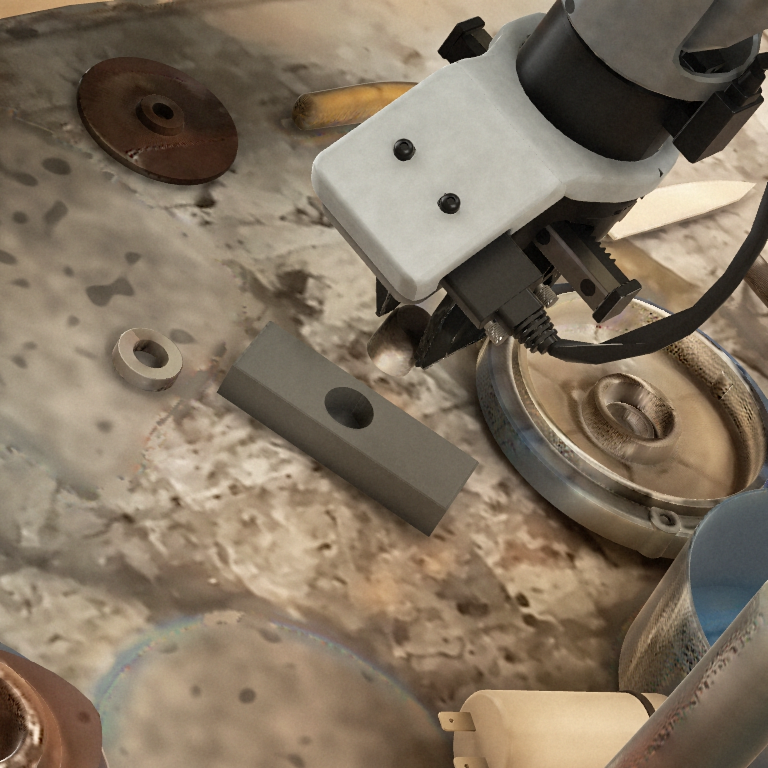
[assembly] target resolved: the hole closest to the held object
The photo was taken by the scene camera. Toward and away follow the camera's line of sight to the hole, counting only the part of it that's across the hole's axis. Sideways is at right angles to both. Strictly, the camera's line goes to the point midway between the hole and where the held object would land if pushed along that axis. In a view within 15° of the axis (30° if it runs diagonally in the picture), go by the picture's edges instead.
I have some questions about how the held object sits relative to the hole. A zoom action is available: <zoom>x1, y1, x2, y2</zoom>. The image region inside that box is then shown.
<zoom>270, 300, 480, 510</zoom>
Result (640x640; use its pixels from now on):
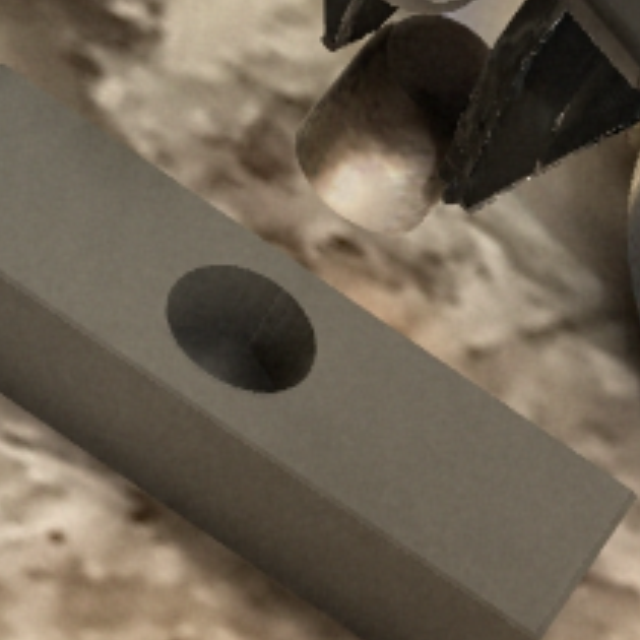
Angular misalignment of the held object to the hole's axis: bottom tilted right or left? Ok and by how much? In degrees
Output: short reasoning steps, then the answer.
Bottom at [365, 169]
10 mm back along its center line: [414, 109]
If it were straight, that would be at [405, 104]
The difference has a component of 10.3 px right
At about 9.77 px/mm, that's 10.3 / 9.77 = 1.1 mm
Its top leans asin(1.1 / 10) = 6° that way, so its bottom points left
So: 6° left
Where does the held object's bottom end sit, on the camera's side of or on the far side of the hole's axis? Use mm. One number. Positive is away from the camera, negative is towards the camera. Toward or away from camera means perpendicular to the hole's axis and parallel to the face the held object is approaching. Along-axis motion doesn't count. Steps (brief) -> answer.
Bottom at [365, 169], hole at [242, 327]
Gap along the axis ≈ 34.9 mm
Pushed straight in, it lands at [229, 386]
Its miss has a component of 56.9 px towards the camera
Scale that way ≈ 6.15 px/mm
Offset = 56.9 / 6.15 = 9.3 mm
So: -9.3
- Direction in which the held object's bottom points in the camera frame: [-0.50, 0.60, 0.62]
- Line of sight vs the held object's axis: 52°
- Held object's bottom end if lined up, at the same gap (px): [377, 110]
